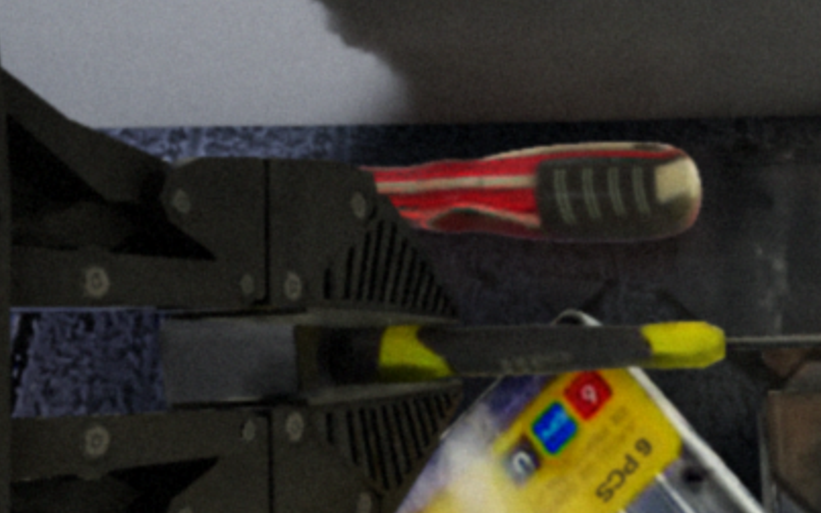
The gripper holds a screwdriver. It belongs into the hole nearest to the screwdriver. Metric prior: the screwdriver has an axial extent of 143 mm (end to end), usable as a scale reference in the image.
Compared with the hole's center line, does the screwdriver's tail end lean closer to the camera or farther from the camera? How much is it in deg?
0 deg
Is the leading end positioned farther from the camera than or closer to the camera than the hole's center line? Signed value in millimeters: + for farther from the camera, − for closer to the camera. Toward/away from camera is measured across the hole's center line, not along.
2.7
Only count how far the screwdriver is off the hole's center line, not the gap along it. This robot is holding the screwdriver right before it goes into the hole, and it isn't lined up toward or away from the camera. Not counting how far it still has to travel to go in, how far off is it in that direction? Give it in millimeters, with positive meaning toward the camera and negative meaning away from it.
-2.7 mm
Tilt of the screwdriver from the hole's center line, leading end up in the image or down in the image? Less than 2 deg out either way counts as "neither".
neither
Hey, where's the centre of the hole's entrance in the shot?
(332, 355)
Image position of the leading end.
(339, 356)
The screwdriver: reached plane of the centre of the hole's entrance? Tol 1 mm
yes
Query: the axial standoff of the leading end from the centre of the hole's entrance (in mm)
0.6
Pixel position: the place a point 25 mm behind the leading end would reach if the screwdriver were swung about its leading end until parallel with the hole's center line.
(442, 352)
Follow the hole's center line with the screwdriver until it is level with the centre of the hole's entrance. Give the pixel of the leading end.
(337, 356)
